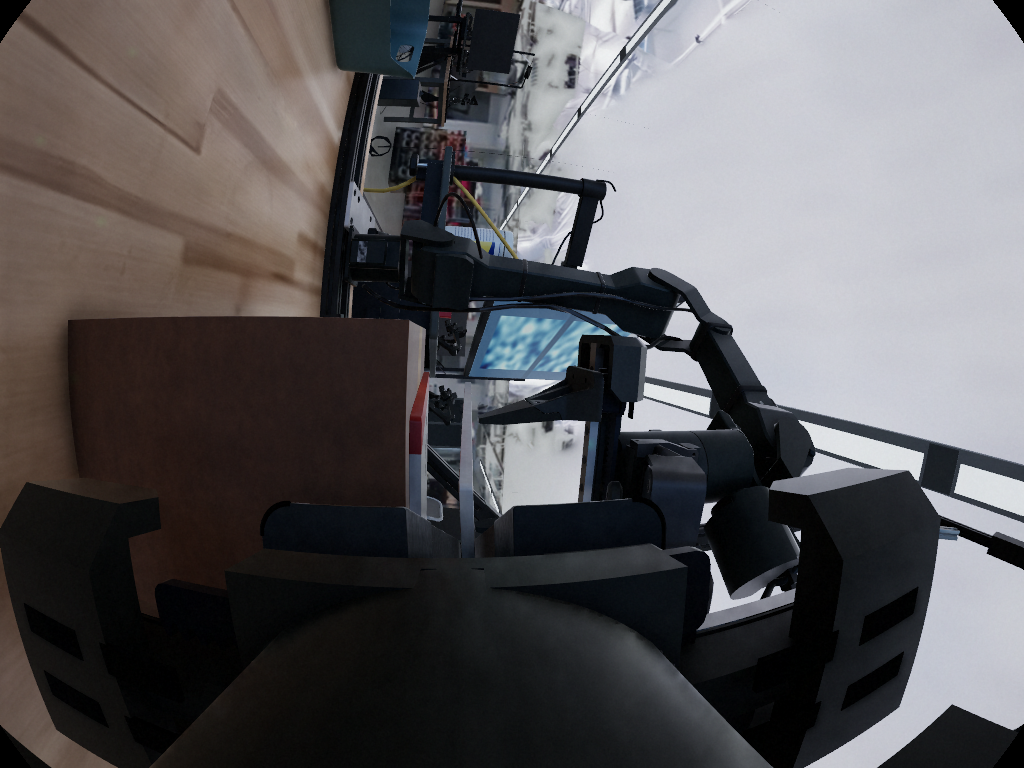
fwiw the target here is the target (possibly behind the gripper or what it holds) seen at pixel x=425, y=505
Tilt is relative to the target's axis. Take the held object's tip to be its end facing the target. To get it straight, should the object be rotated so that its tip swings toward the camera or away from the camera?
Toward the camera
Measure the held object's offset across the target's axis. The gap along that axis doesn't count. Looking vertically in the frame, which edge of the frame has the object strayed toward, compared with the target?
The bottom edge
